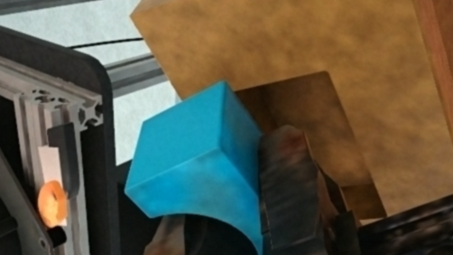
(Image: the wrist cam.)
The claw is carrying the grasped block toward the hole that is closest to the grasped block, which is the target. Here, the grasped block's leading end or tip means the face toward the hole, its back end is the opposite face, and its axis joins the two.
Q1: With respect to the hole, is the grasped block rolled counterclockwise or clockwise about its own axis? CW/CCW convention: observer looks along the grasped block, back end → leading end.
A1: counterclockwise
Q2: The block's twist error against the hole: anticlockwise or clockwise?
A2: The twist error is anticlockwise.
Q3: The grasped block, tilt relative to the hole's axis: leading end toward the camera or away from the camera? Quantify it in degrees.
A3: away, 7°
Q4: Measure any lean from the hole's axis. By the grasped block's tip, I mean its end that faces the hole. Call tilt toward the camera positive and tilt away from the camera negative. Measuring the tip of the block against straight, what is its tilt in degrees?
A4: -7°
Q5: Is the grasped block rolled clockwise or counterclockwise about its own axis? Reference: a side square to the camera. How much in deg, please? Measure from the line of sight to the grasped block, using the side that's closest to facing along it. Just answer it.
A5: counterclockwise, 32°
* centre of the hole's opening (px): (313, 158)
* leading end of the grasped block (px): (237, 171)
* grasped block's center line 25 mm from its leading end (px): (235, 231)
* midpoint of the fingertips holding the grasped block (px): (256, 181)
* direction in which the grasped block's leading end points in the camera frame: [0.05, -0.63, 0.77]
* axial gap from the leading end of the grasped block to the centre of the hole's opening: 14 mm
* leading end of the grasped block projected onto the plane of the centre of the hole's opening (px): (248, 140)
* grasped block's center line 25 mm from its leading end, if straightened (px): (214, 234)
